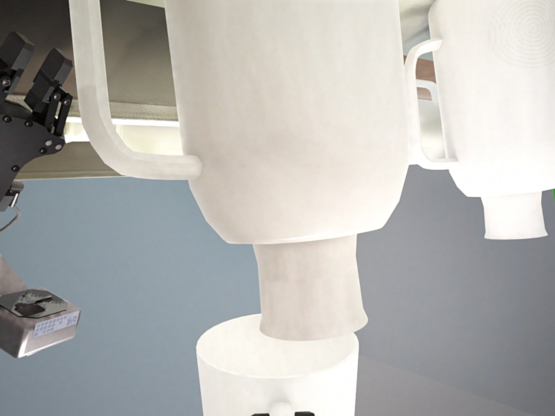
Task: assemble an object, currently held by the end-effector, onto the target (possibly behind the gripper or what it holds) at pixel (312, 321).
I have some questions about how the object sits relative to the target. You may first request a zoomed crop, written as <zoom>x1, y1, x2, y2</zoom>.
<zoom>130, 136, 410, 416</zoom>
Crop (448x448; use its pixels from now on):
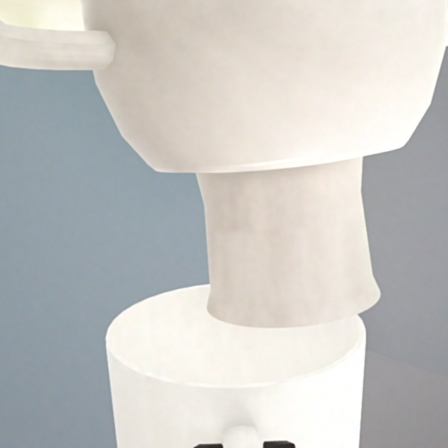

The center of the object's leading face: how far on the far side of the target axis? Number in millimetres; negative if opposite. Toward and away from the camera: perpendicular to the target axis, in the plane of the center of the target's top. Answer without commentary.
-0.9

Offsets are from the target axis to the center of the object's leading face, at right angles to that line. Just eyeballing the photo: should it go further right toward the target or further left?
It should go further right.

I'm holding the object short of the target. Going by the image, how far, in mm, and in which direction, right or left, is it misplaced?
21.1 mm, left

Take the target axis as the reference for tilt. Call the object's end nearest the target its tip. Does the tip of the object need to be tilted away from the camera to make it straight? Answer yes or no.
yes

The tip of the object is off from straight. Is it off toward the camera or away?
toward
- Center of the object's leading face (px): [235, 324]
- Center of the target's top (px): [292, 297]
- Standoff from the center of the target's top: 7.4 mm
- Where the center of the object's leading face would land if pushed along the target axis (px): [233, 303]
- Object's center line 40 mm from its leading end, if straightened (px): [247, 435]
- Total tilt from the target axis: 6 degrees
